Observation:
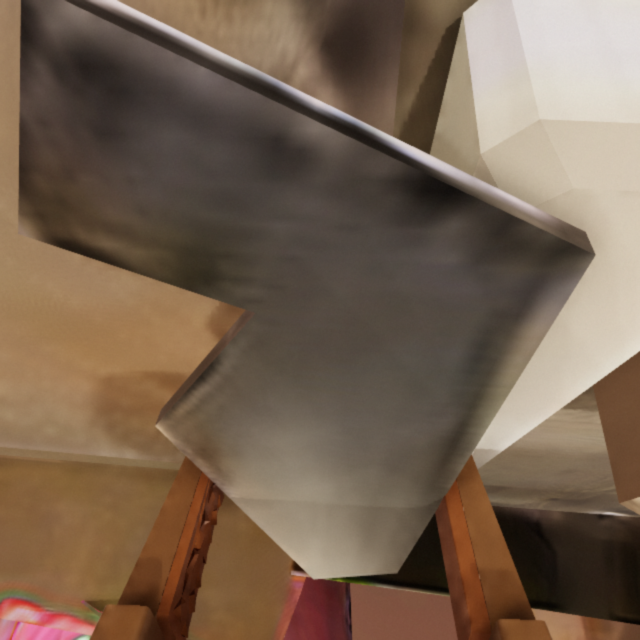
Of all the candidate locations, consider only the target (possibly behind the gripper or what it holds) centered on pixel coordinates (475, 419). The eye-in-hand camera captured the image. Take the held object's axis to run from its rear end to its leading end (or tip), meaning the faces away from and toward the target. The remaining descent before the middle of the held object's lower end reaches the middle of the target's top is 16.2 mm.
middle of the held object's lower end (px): [317, 494]
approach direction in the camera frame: [0.09, -0.86, 0.50]
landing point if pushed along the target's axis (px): [324, 425]
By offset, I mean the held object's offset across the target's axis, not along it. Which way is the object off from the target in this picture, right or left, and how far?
Left, 34.9 mm
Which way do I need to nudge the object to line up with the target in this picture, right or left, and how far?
Right, 34.9 mm
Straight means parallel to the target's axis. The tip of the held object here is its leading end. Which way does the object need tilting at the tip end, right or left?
Right
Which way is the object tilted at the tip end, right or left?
Left
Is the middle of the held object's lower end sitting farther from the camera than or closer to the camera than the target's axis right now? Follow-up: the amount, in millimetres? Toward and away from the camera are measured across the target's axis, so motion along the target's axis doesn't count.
farther, 10.9 mm
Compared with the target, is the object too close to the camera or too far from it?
Too far
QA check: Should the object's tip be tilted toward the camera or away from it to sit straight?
The tip should be tilted 8.6° toward the camera.
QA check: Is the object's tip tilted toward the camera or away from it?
The tip is tilted 8.6° away from the camera.
